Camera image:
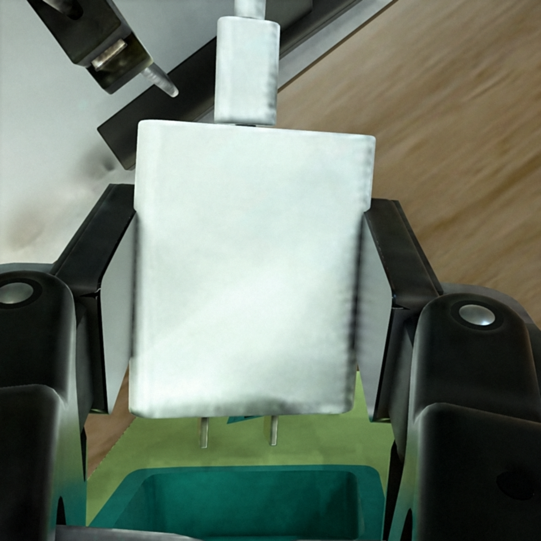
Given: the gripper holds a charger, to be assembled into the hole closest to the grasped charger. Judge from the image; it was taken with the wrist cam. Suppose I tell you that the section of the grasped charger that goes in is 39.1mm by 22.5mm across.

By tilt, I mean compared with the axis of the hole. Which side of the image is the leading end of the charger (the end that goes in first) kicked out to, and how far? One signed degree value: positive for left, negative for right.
5°
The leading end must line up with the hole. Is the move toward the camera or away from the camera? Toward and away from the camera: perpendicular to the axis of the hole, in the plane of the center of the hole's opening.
Toward
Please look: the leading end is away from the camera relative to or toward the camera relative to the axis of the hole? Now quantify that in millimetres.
Away, 3 mm
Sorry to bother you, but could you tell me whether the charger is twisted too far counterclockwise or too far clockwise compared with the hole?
Counterclockwise
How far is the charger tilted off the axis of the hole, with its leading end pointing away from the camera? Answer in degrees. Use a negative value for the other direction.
1
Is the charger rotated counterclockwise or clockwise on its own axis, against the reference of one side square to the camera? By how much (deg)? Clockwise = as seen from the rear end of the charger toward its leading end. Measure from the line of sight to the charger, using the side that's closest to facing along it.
Counterclockwise, 11 deg
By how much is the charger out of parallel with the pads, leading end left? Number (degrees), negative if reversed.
-1
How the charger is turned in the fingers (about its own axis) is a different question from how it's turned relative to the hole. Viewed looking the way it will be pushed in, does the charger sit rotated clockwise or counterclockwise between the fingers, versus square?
counterclockwise
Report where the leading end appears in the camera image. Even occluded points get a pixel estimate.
[236, 441]
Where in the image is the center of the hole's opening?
[242, 502]
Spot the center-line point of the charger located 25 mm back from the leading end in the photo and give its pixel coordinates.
[242, 308]
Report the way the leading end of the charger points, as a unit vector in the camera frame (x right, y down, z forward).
[-0.05, 0.99, 0.13]
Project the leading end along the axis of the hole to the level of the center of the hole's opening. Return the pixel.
[239, 495]
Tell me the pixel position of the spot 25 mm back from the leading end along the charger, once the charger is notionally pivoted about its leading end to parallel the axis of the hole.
[229, 308]
